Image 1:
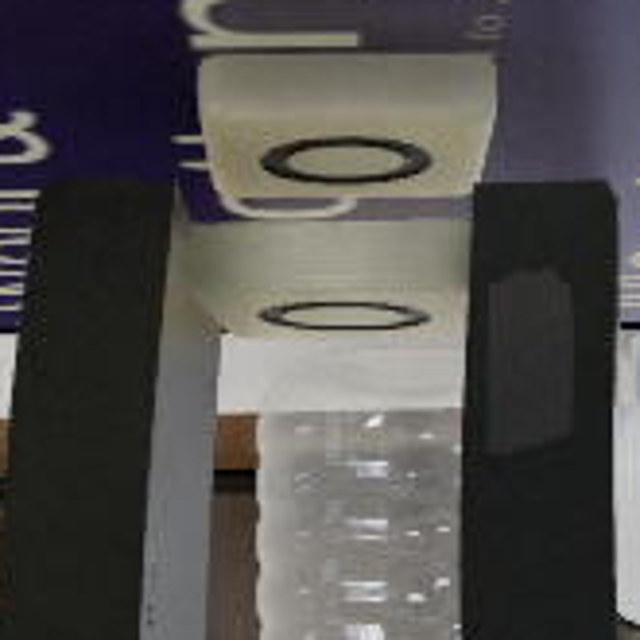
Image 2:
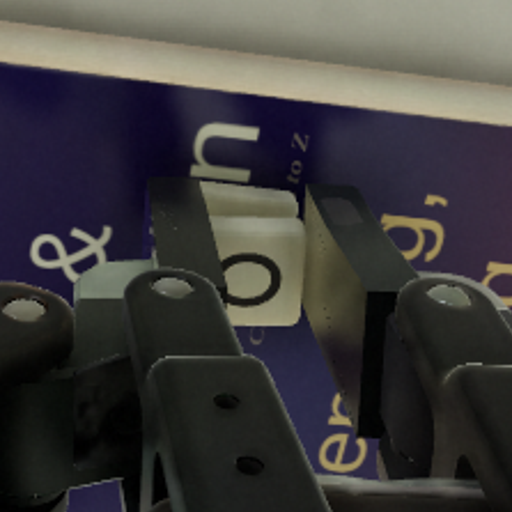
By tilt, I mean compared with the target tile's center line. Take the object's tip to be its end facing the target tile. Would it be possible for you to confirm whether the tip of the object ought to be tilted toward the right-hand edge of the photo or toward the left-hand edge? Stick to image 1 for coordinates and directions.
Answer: It ought to be tilted toward the left-hand edge.
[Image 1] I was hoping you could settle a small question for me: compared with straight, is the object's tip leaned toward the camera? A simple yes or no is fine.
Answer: Yes
